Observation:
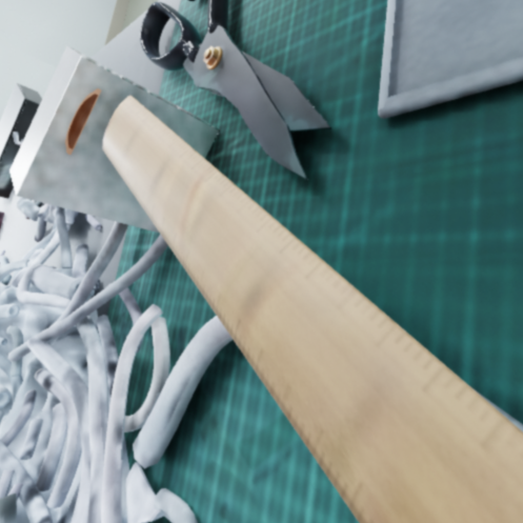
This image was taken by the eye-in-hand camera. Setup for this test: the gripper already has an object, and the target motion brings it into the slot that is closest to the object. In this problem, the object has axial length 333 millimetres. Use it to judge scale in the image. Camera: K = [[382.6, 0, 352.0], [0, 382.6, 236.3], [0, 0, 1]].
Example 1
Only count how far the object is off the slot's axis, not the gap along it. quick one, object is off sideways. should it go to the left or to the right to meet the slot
to the left
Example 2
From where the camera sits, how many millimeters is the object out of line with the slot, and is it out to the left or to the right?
10 mm, to the right
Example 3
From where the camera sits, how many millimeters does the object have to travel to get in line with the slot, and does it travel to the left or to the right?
10 mm, to the left
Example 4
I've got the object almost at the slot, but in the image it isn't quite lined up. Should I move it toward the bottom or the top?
bottom
